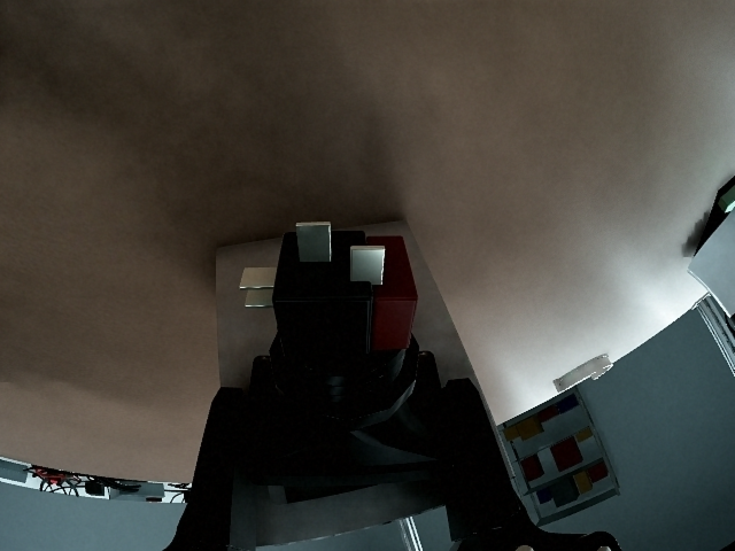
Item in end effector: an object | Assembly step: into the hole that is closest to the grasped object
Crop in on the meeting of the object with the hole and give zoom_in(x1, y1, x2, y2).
zoom_in(30, 111, 470, 551)
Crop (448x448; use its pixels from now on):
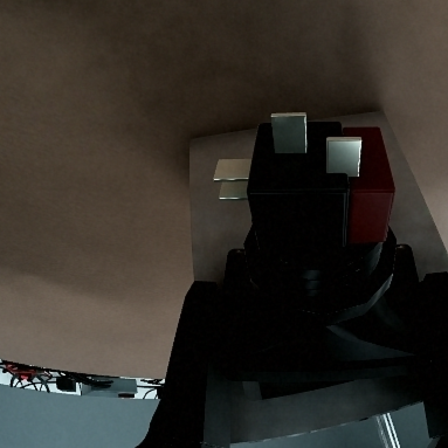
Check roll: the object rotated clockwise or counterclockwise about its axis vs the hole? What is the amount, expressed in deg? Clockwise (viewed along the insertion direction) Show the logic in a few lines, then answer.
Across its leading end, its midline runs from [229, 321] to [414, 315]
Matched to the hole, that would run from [230, 338] to [409, 299]
So it's rolled about 11° clockwise
=> 11 degrees clockwise
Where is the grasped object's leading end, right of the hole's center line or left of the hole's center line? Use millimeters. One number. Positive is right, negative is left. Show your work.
Leading end at [322, 321], hole at [322, 326]
Gap along the axis ≈ 8.6 mm
Pushed straight in, it lands at [321, 328]
Its miss has a component of 0.3 px left
Scale that way ≈ 3.46 px/mm
Offset = 0.3 / 3.46 = 0.1 mm
=> -0.1
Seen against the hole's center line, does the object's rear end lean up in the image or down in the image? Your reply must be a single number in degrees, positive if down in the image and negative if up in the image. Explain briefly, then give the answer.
Leading end at [322, 321]
50 mm back along its center line: [319, 191]
If it were straight, that would be at [330, 241]
The difference has a component of 52.2 px up in the image
At about 5.67 px/mm, that's 52.2 / 5.67 = 9.2 mm
Its rear end leans asin(9.2 / 50) = 11° that way, so its leading end points down in the image
=> -11
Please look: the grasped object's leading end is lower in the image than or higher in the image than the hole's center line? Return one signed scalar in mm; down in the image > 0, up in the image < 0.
0.4
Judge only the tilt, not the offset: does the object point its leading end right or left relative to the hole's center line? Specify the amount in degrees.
2 degrees right
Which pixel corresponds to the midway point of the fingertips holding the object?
[321, 292]
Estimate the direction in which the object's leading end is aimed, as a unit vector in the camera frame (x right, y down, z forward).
[-0.04, 0.75, 0.67]
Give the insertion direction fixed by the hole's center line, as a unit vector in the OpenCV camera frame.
[-0.07, 0.61, 0.79]
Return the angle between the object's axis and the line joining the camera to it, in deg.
24
